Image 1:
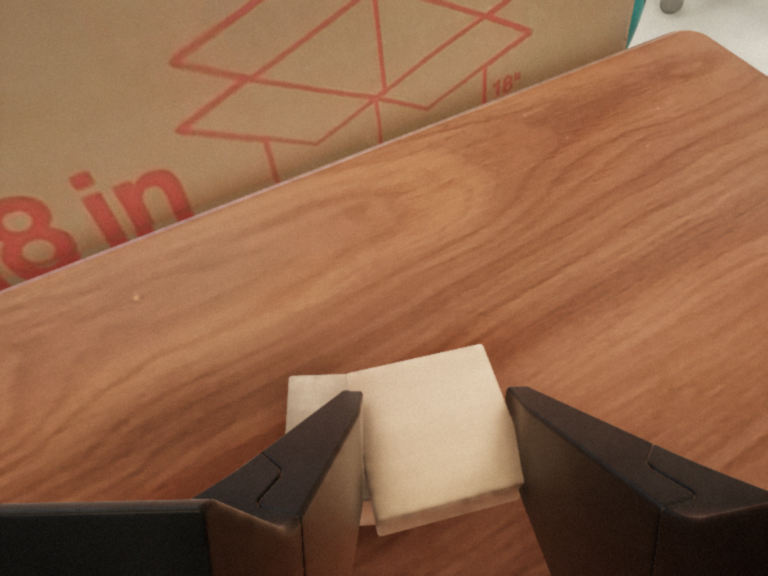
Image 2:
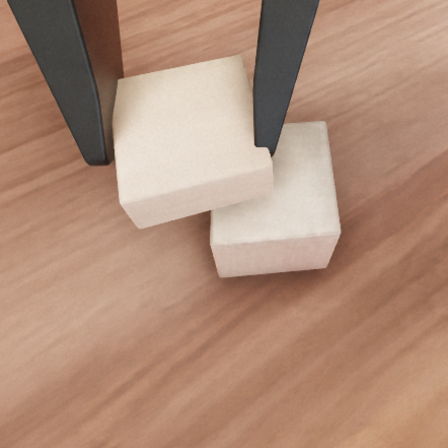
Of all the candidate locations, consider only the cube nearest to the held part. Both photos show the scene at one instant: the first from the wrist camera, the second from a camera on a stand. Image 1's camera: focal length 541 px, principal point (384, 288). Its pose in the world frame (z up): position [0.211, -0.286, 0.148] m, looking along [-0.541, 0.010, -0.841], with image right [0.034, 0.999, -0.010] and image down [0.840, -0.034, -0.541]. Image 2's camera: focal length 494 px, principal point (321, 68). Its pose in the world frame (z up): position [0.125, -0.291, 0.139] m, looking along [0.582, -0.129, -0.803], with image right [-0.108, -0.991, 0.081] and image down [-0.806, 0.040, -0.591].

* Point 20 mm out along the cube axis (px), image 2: (273, 135)
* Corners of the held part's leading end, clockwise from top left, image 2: (124, 115), (245, 89), (273, 193), (137, 231)
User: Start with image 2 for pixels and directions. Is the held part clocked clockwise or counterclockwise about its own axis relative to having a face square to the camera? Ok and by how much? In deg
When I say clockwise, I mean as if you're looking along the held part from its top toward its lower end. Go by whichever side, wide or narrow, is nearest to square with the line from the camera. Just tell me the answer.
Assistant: Clockwise, 4°
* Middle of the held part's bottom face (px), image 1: (429, 449)
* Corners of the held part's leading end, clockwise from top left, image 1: (348, 402), (473, 374), (519, 500), (378, 537)
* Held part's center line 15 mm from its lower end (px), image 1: (434, 424)
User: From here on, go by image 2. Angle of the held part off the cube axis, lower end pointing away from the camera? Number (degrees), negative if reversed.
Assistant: 1
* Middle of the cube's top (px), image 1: (348, 432)
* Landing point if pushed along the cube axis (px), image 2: (198, 160)
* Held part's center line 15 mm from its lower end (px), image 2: (187, 121)
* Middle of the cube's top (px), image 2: (273, 176)
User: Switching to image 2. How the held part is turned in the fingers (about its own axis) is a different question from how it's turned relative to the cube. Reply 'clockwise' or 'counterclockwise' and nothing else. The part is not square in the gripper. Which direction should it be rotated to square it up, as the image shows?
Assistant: clockwise
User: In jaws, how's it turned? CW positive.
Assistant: -13°
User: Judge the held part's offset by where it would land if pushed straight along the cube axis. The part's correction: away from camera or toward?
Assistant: Toward the camera.
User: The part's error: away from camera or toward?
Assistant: Away from the camera.
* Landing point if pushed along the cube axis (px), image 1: (428, 454)
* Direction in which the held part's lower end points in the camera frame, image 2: [-0.08, 0.58, 0.81]
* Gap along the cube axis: 3.8 mm
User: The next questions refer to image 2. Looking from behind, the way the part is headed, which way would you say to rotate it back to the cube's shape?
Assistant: Clockwise.
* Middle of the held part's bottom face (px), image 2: (196, 153)
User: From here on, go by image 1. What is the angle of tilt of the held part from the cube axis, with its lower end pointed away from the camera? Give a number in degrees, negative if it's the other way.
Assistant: -1
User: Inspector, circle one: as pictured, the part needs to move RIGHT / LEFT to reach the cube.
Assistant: Left
